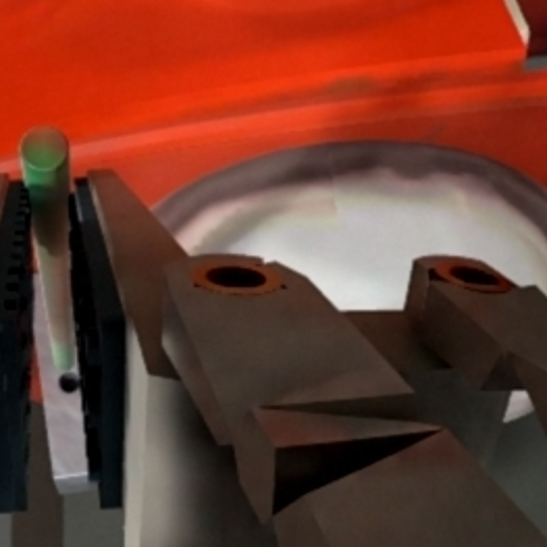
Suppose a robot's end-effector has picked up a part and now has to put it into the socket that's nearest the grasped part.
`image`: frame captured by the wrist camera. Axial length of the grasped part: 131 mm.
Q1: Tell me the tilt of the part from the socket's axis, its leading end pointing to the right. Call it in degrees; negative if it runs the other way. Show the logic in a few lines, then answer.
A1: Leading end at [64, 360]
50 mm back along its center line: [60, 316]
If it were straight, that would be at [58, 301]
The difference has a component of 0.1 px to the right
At about 4.11 px/mm, that's 0.1 / 4.11 = 0.0 mm
Its tail end leans asin(0.0 / 50) = 0° that way
=> 0
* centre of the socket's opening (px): [69, 382]
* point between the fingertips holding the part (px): [50, 240]
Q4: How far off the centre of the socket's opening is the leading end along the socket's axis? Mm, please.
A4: Hard to tell from nearly end-on: about 8 to 33 mm. A side view would help.
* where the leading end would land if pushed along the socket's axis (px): [66, 381]
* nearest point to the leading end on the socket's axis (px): [67, 362]
